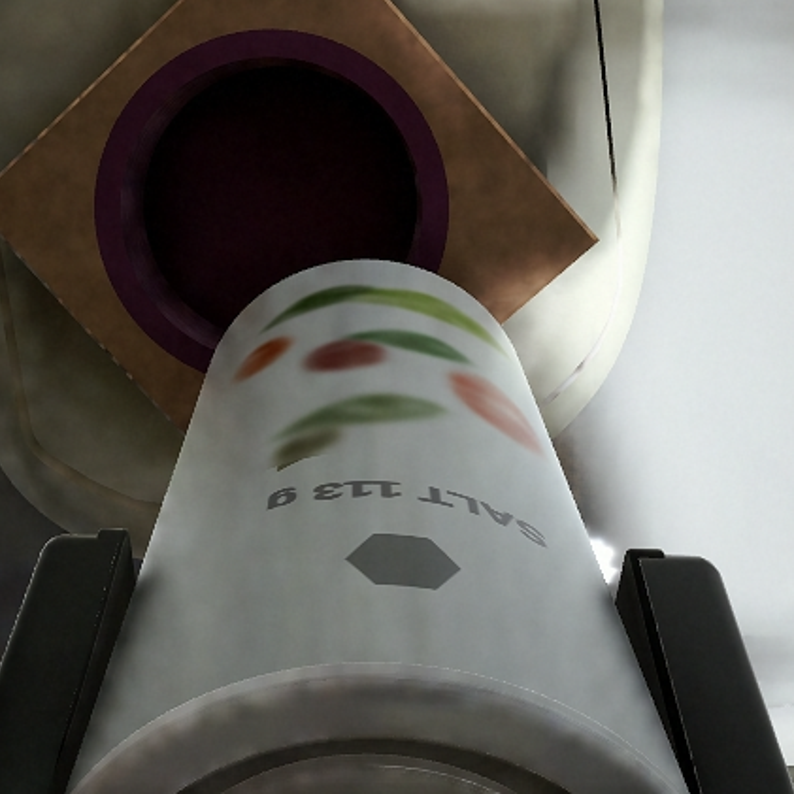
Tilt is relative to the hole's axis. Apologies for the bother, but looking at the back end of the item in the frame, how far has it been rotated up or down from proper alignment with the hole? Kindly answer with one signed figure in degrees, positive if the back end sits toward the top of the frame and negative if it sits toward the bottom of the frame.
-9.8°

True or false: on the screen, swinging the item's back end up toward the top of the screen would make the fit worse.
False

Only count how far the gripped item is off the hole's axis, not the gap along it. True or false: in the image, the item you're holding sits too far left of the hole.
False

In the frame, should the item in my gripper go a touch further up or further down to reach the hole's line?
up
